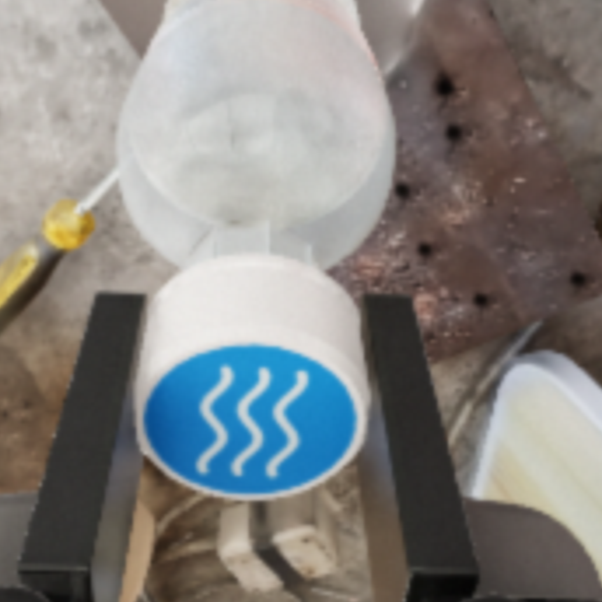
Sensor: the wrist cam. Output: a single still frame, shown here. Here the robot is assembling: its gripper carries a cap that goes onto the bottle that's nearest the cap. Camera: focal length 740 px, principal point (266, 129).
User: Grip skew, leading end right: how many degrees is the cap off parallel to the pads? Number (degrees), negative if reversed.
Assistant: 0.4

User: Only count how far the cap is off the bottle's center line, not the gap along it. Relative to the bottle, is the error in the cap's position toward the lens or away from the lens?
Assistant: Toward the lens
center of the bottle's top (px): (251, 307)
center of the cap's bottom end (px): (252, 344)
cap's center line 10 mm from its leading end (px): (251, 399)
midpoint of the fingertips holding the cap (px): (251, 347)
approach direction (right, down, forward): [0.00, -0.45, 0.89]
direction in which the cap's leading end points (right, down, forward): [0.00, -0.46, 0.89]
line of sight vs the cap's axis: 43.3°
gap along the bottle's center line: 27.6 mm
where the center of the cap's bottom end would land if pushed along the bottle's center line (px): (254, 231)
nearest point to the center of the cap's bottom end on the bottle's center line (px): (249, 428)
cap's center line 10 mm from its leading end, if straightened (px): (251, 399)
